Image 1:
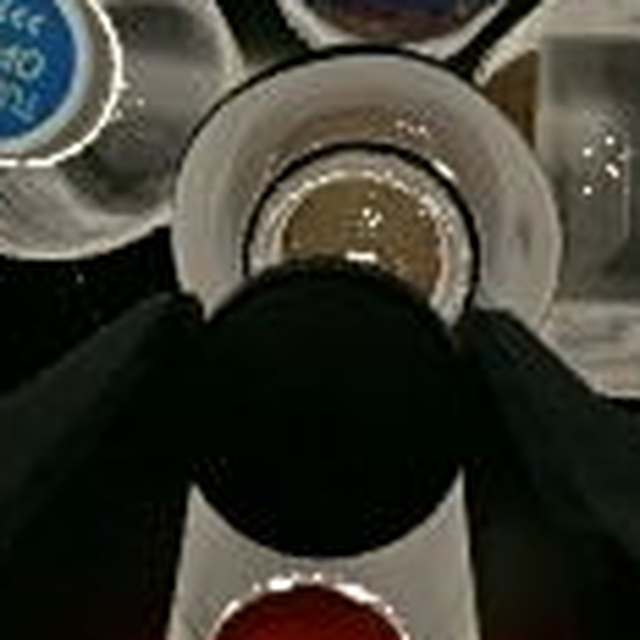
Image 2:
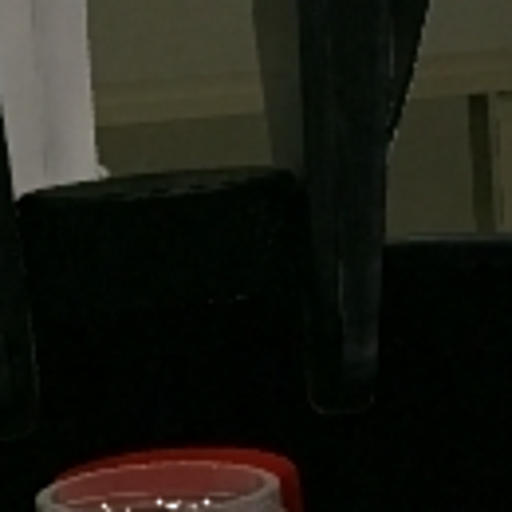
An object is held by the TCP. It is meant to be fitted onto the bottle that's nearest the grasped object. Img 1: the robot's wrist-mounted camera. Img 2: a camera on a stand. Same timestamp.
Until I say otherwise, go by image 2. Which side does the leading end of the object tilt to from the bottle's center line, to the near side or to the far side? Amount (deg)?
near side, 1°
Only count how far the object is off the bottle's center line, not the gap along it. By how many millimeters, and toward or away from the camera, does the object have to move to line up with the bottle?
12.3 mm toward the camera.
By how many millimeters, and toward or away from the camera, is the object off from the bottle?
12.3 mm away from the camera.
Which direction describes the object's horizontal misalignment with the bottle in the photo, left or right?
Right
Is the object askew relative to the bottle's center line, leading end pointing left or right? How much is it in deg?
0°
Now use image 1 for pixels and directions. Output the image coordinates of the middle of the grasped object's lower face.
[325, 394]
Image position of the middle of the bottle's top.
[359, 267]
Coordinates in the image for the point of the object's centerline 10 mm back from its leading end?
[322, 415]
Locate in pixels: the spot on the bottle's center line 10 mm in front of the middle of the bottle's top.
[358, 275]
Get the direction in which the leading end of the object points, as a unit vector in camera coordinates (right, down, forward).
[0.07, -0.09, 0.99]
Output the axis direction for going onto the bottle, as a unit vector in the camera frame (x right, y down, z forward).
[0.07, -0.06, 1.00]
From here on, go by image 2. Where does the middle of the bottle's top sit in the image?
[156, 487]
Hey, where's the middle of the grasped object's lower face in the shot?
[163, 290]
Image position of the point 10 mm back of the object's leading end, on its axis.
[154, 196]
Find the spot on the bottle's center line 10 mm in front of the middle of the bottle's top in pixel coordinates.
[148, 391]
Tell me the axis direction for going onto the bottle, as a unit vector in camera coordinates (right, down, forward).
[0.10, 0.98, 0.16]
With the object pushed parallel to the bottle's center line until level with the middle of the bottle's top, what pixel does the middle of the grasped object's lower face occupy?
[176, 460]
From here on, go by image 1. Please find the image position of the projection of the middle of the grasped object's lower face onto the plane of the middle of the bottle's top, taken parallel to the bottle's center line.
[331, 366]
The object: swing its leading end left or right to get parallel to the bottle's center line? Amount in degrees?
0°
